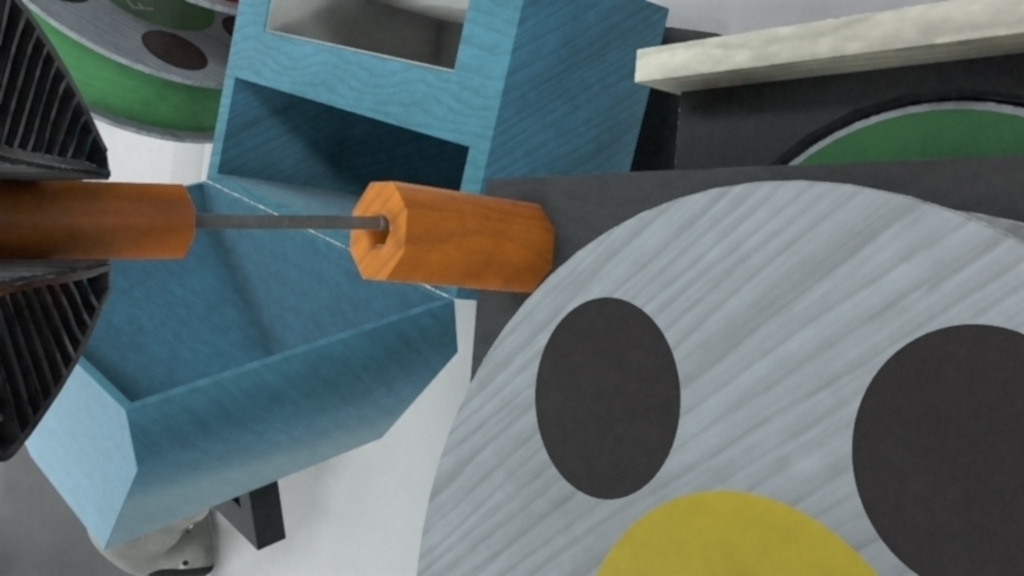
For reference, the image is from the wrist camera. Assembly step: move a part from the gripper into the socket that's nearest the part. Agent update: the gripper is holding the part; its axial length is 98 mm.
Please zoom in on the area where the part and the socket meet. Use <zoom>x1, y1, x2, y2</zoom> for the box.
<zoom>260, 120, 460, 320</zoom>
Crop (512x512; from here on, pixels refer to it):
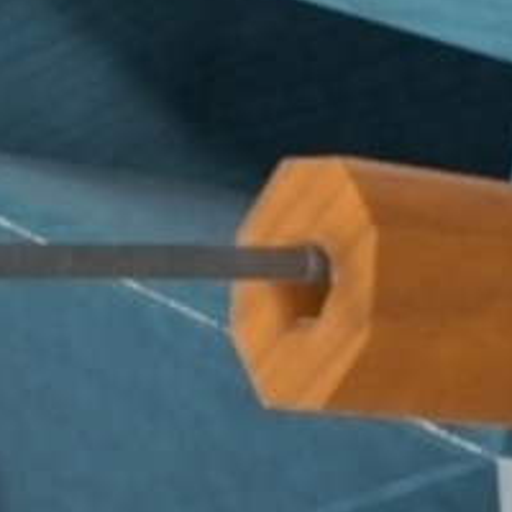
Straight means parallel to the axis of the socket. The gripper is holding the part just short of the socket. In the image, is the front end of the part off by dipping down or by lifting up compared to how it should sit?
up
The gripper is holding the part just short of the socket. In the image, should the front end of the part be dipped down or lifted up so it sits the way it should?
down
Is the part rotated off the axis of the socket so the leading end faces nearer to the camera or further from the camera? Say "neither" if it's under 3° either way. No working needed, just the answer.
neither
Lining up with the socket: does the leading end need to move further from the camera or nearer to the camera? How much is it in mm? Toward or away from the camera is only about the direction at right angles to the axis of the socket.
further, 5 mm
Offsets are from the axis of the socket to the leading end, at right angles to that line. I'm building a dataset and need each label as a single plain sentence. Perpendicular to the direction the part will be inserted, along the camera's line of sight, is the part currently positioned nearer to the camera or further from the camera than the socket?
It is positioned nearer to the camera.
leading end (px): (326,263)
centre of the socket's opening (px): (299,283)
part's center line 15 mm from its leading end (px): (177,262)
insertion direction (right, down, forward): [0.75, 0.07, 0.66]
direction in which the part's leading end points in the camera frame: [0.75, -0.03, 0.66]
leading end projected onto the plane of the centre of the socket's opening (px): (335,264)
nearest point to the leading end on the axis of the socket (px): (290,282)
